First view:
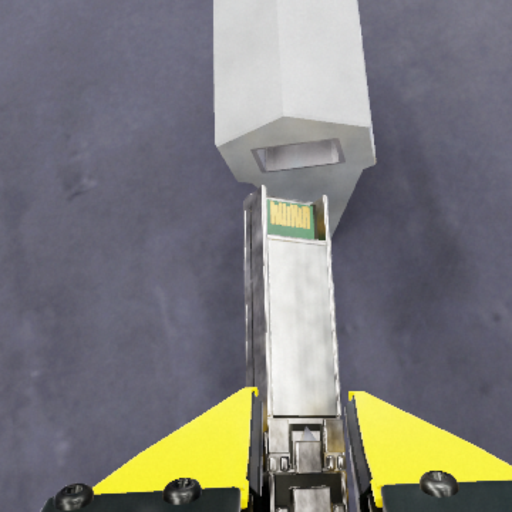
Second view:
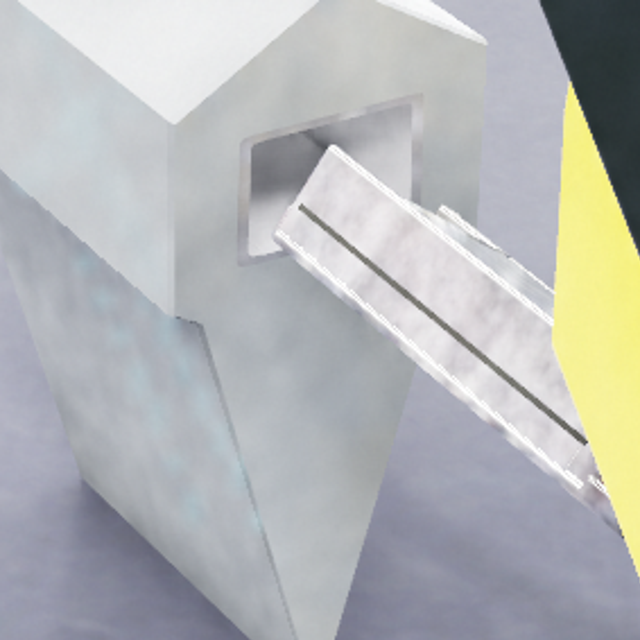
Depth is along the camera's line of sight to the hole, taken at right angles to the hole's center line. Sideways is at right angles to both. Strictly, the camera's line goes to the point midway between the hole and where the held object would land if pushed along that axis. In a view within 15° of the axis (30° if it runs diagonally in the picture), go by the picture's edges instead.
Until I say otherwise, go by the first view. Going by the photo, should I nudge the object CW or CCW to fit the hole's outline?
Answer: Nudge it 36.7° CCW.
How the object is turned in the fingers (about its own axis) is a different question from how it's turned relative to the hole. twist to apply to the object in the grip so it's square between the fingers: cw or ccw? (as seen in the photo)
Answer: ccw
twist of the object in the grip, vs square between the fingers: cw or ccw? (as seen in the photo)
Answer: cw
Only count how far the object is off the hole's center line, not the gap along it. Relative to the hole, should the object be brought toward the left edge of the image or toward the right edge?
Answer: It should be brought toward the right edge.
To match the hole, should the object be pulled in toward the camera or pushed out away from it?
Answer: Pushed out
